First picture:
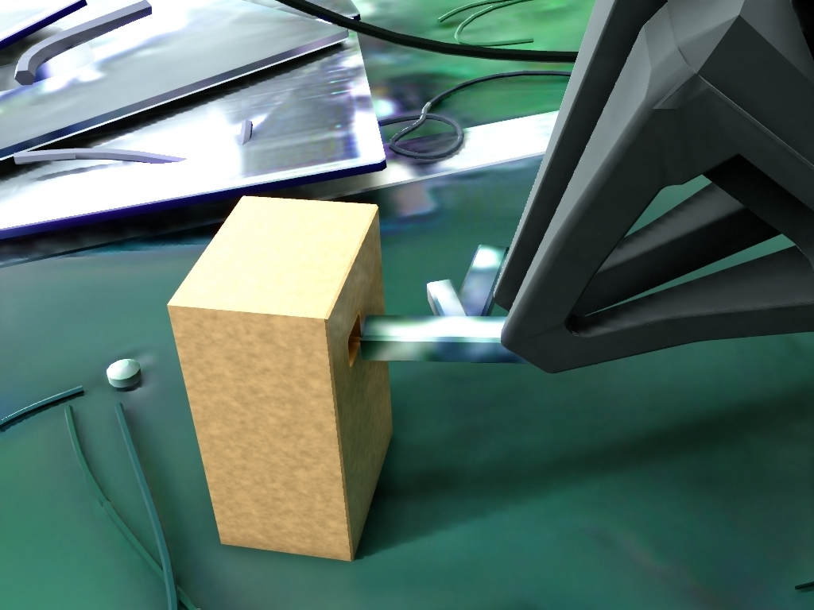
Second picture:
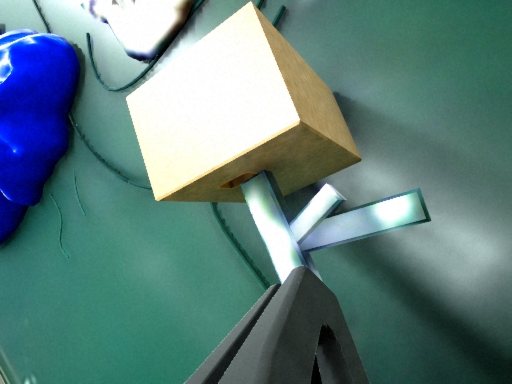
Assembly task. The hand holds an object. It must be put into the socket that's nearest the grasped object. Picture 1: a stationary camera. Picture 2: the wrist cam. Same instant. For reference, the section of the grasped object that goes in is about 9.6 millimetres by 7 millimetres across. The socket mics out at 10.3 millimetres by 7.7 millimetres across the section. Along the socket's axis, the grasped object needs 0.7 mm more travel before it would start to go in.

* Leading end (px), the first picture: [363, 337]
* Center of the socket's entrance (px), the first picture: [354, 340]
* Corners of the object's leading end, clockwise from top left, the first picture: [365, 312], [368, 337], [360, 362], [357, 337]
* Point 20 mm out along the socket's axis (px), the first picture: [446, 348]
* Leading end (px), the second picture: [255, 177]
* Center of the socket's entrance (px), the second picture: [238, 180]
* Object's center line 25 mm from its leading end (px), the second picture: [286, 257]
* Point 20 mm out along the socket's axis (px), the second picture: [261, 245]
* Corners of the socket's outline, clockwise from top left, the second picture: [217, 187], [246, 172], [258, 174], [231, 188]
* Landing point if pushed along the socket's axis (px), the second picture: [254, 175]
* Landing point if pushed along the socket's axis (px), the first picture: [360, 337]

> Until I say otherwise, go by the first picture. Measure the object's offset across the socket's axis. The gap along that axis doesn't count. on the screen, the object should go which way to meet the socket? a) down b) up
a

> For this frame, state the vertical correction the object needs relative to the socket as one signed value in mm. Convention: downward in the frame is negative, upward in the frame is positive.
-0.9 mm

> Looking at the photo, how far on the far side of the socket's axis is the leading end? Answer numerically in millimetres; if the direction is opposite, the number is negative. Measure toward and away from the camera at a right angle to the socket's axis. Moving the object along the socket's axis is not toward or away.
5.0

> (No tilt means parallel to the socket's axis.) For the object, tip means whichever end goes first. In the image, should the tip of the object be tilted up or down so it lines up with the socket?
up

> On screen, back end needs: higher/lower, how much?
Lower, 2°

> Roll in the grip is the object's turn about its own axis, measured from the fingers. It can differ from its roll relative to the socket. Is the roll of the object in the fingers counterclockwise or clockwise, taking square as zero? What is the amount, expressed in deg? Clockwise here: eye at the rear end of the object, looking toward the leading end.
Clockwise, 6°
